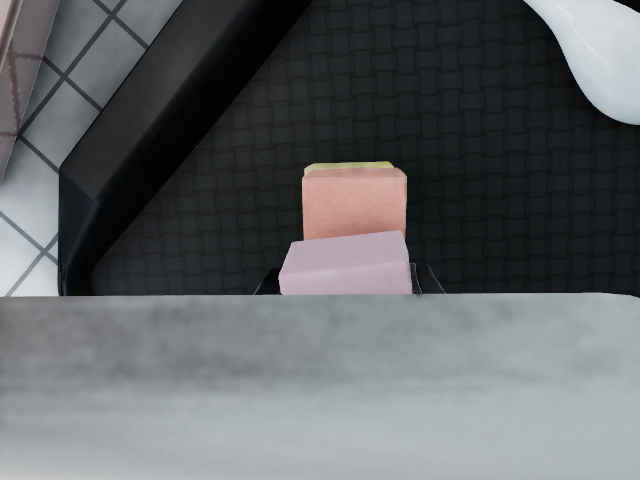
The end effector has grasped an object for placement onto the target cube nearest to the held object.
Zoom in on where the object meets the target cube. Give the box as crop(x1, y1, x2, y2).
crop(220, 140, 560, 480)
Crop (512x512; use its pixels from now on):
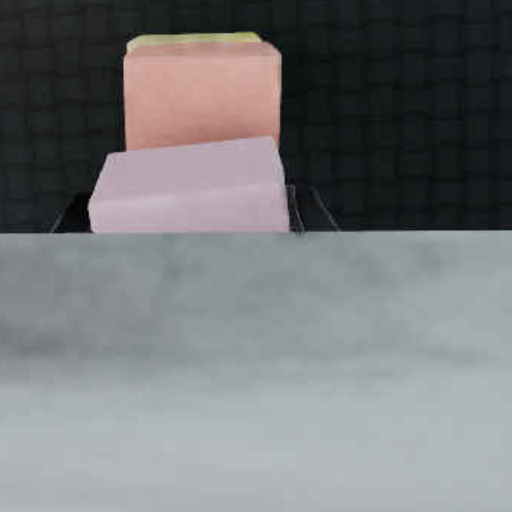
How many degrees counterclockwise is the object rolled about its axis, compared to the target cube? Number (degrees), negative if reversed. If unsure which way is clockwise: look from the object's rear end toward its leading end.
5.2
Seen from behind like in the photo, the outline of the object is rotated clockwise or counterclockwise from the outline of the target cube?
counterclockwise
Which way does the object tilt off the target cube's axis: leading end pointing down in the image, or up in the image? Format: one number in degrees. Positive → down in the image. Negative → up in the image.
-3.8
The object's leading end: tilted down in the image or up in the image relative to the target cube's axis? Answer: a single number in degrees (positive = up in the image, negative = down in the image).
3.8
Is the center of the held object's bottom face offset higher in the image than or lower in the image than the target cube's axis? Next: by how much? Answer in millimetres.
lower, 16.4 mm
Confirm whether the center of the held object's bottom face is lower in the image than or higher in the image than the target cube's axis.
lower
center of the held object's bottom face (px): [198, 222]
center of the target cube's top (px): [202, 132]
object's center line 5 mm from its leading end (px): [198, 230]
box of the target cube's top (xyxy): [121, 51, 281, 209]
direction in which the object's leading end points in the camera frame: [0.06, -0.25, 0.97]
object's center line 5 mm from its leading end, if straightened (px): [198, 228]
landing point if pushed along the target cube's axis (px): [200, 204]
